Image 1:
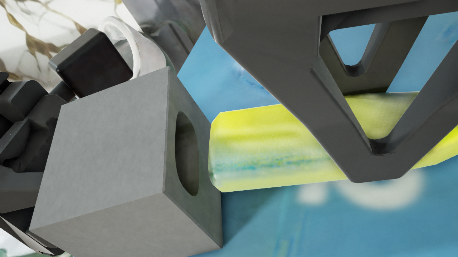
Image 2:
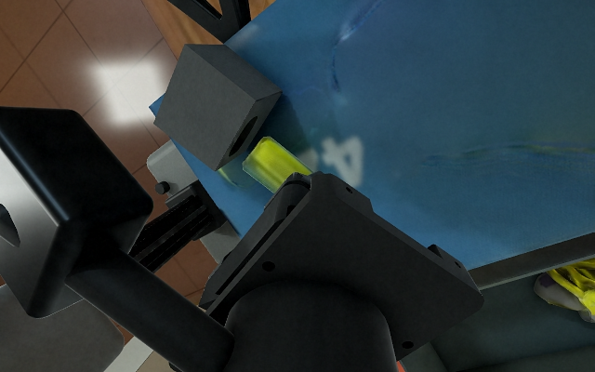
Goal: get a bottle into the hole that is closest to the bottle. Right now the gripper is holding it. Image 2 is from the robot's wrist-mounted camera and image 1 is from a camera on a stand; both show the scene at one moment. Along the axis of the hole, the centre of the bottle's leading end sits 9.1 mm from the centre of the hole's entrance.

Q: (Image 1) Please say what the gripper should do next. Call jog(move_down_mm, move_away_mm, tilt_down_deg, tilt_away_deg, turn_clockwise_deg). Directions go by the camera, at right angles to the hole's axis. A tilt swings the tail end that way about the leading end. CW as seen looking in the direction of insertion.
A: jog(-2.5, 2.1, -10, -4, 0)
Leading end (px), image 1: (212, 152)
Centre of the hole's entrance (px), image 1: (187, 152)
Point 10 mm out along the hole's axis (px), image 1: (215, 143)
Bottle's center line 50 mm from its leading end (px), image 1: (374, 133)
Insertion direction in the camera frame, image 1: [-0.92, 0.29, 0.26]
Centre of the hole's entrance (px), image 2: (243, 136)
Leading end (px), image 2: (252, 150)
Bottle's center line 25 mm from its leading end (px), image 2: (284, 175)
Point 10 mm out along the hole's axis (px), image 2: (256, 147)
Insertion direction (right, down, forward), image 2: [-0.79, -0.62, -0.02]
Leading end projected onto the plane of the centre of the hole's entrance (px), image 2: (240, 141)
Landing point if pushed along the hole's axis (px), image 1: (187, 160)
